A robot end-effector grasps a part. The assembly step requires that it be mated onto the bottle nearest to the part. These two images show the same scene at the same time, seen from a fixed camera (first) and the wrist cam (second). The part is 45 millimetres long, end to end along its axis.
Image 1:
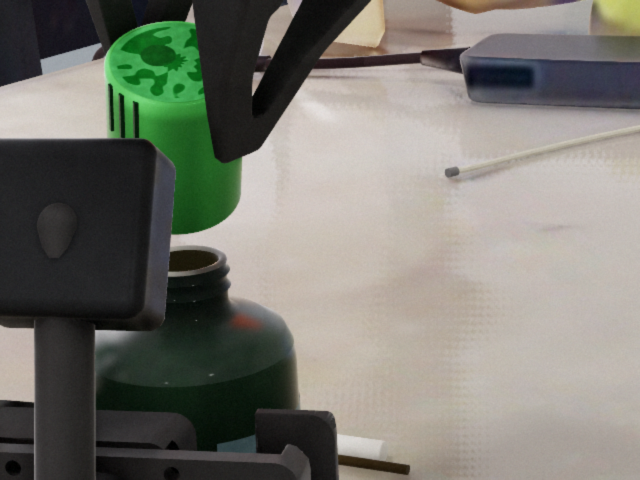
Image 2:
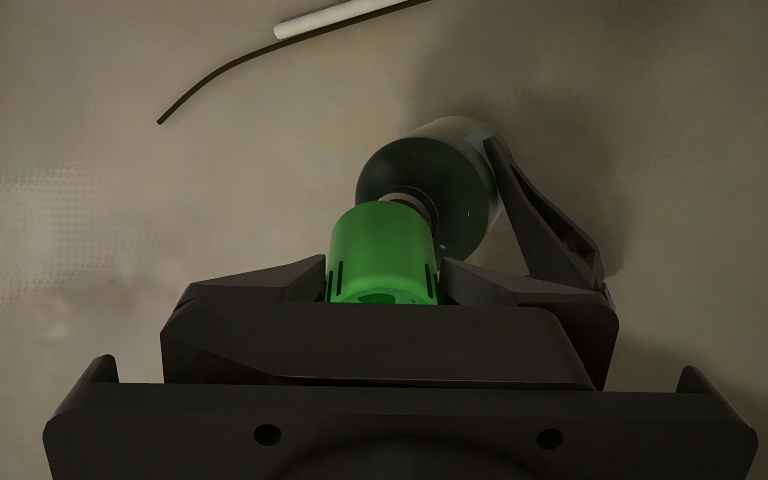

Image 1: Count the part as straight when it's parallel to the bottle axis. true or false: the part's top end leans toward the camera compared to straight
true

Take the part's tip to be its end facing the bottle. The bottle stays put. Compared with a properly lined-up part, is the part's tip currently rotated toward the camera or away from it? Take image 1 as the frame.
The tip is rotated 26° away from the camera.

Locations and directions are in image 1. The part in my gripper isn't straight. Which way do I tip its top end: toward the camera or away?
Away from the camera.

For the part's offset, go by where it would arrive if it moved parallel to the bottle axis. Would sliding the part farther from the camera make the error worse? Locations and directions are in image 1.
No

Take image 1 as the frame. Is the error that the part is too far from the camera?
No

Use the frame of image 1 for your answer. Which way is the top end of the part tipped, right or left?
It's tipped right.

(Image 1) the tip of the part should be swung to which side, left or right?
right
